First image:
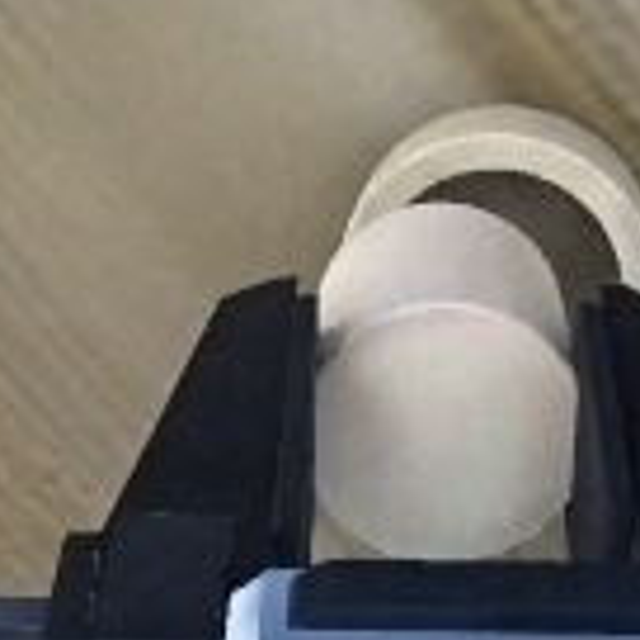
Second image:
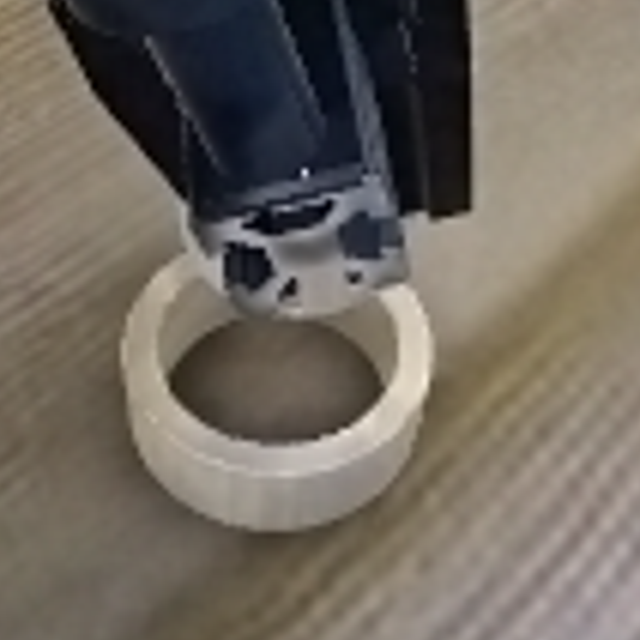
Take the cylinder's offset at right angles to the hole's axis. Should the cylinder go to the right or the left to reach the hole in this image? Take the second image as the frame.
The left
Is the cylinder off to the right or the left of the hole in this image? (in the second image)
The right
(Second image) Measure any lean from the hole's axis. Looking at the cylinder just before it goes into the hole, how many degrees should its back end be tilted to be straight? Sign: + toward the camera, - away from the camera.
-6.8°
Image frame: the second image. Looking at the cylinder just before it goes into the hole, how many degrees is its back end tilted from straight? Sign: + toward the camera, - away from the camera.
+6.8°
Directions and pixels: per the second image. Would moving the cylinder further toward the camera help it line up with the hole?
Yes
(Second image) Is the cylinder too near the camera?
No
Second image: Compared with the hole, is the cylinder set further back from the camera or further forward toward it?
Further back
